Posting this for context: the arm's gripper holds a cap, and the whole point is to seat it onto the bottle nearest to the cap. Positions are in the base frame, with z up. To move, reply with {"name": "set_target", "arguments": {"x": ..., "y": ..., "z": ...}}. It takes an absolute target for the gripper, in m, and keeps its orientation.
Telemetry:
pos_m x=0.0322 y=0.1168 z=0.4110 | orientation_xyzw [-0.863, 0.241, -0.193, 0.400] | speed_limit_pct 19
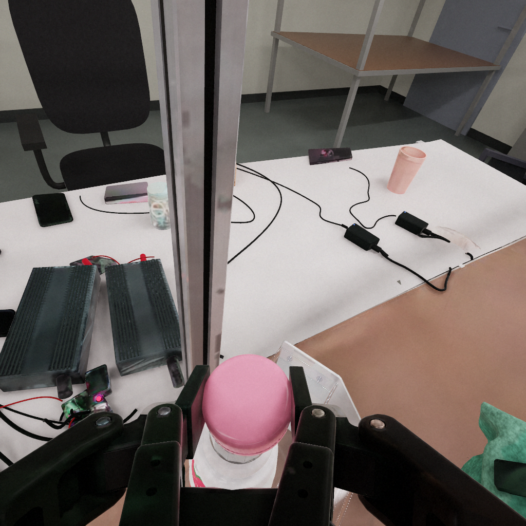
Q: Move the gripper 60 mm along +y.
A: {"name": "set_target", "arguments": {"x": 0.0322, "y": 0.1768, "z": 0.4110}}
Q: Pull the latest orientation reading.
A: [-0.863, 0.241, -0.193, 0.400]
